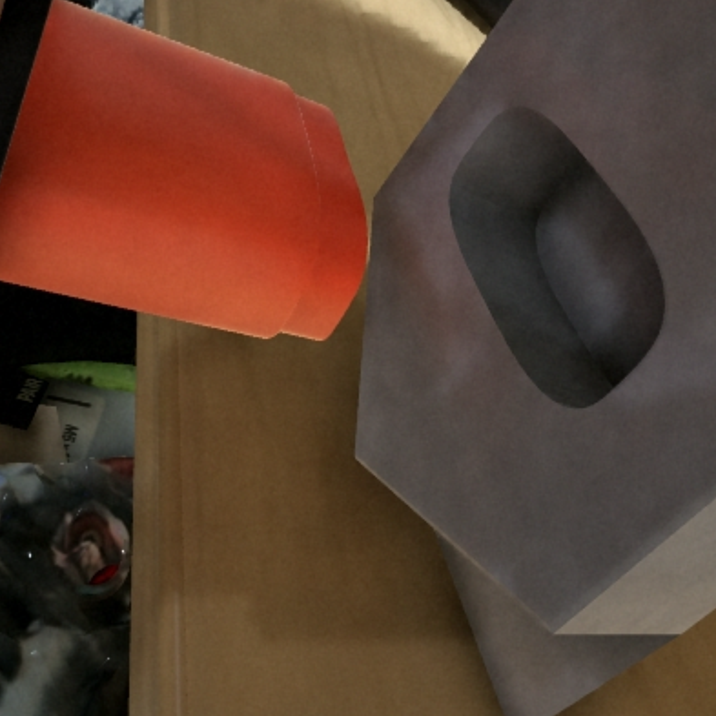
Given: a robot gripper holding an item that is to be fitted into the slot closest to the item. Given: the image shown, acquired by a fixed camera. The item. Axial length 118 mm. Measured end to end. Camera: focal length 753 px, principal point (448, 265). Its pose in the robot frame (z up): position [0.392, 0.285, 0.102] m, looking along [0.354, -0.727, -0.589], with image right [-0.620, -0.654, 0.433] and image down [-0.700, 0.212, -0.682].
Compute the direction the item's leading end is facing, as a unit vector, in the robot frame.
[-0.51, -0.86, -0.10]

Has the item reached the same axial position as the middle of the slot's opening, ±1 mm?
No
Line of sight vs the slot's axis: 49°
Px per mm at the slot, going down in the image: 8.7
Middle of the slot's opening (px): (536, 238)

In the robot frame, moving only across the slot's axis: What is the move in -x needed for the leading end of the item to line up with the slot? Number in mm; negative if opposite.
15.9

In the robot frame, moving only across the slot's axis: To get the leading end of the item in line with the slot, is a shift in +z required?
Yes

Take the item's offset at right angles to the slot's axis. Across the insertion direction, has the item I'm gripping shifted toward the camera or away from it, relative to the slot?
It has shifted away from the camera.

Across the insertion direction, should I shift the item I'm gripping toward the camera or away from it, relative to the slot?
I should shift it toward the camera.

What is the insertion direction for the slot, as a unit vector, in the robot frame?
[-0.47, -0.86, -0.21]
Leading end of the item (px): (320, 210)
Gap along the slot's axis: 15.5 mm
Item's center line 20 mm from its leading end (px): (162, 162)
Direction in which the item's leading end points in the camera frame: [0.83, 0.24, 0.50]

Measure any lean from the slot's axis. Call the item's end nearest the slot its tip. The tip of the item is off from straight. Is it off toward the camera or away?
toward

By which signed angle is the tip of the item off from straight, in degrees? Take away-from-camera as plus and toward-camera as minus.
-5°

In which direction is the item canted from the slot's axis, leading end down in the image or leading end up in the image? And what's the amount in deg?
Up, 4°

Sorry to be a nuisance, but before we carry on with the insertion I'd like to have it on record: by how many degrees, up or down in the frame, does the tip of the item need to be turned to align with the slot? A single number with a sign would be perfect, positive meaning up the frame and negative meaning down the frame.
-4°
